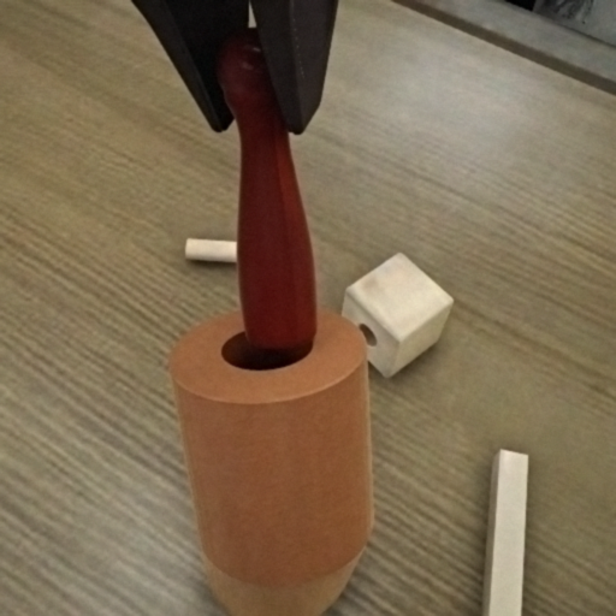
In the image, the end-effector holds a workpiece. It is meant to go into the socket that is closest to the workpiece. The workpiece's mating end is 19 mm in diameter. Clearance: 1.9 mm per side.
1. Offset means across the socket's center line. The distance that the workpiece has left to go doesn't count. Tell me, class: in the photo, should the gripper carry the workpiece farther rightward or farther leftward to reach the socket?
It should carry it farther leftward.
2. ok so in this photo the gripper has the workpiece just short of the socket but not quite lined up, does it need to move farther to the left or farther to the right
farther to the left
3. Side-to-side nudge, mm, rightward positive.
-3.9 mm
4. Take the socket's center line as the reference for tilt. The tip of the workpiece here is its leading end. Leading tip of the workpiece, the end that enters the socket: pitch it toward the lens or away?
Away
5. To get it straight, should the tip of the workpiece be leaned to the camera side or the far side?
Lean it 3° to the far side.
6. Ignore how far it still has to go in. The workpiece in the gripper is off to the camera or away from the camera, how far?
Away from the camera, 2.8 mm.
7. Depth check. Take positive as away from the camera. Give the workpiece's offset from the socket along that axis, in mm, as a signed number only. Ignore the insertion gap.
+2.8
